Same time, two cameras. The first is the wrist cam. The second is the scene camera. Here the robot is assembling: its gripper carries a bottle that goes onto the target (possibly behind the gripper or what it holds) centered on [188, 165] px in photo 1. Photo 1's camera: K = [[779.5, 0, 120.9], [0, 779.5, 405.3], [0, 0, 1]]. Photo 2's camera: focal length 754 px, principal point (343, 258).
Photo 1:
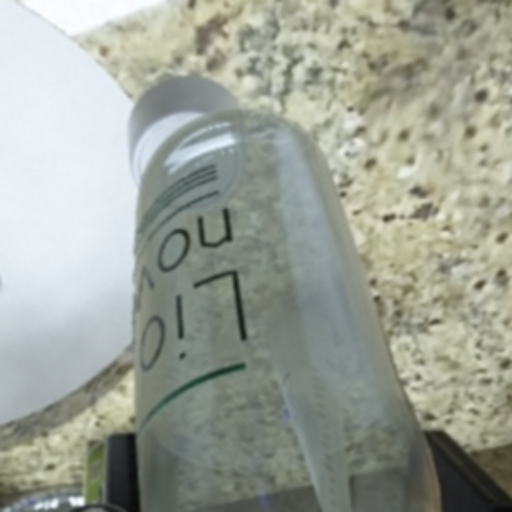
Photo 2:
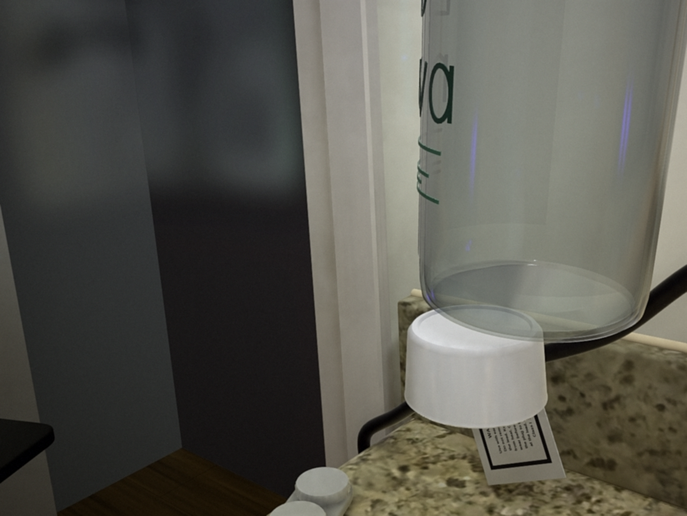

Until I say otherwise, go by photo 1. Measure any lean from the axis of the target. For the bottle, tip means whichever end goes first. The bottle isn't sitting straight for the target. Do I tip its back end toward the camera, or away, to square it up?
Toward

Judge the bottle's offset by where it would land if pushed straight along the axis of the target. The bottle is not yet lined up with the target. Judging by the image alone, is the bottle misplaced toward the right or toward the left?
Toward the right

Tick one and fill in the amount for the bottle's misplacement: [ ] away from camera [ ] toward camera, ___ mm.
Away from camera, 8 mm
